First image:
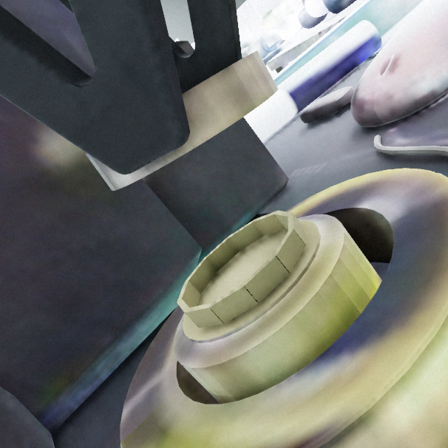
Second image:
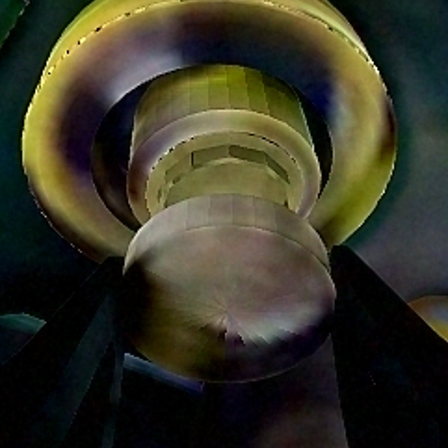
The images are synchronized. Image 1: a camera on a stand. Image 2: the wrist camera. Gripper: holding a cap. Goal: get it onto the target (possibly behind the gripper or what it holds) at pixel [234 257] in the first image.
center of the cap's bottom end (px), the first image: (195, 137)
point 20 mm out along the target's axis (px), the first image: (179, 192)
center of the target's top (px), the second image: (226, 211)
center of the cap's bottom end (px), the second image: (226, 275)
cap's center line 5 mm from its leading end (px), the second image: (227, 296)
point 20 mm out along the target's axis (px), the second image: (232, 279)
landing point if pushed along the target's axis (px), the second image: (219, 178)
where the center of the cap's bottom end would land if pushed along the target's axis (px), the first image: (272, 235)

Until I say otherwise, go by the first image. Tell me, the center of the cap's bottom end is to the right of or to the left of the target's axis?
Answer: right

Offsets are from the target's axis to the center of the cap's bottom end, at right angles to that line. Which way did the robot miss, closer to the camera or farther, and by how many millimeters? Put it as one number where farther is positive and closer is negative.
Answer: -4 mm

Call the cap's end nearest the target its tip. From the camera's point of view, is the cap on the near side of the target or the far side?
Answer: The near side.

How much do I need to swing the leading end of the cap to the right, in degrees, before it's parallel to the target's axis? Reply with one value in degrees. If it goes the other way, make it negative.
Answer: 6.0
